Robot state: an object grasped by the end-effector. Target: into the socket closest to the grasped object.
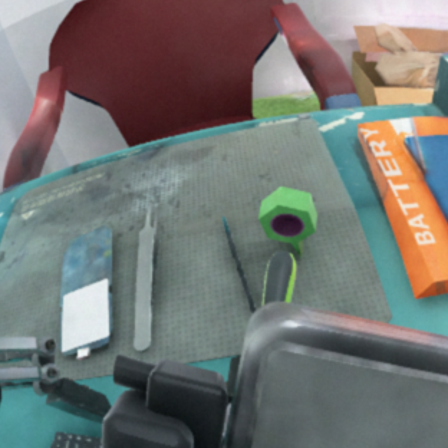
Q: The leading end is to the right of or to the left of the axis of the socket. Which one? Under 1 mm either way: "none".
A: none
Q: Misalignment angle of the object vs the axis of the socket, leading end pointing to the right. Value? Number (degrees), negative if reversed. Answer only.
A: +1
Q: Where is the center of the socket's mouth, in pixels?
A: (287, 225)
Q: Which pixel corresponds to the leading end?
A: (283, 255)
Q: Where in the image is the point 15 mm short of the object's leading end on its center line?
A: (280, 275)
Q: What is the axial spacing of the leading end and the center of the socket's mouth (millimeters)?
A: 25.5
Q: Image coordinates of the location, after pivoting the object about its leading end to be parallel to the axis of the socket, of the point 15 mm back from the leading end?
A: (281, 275)
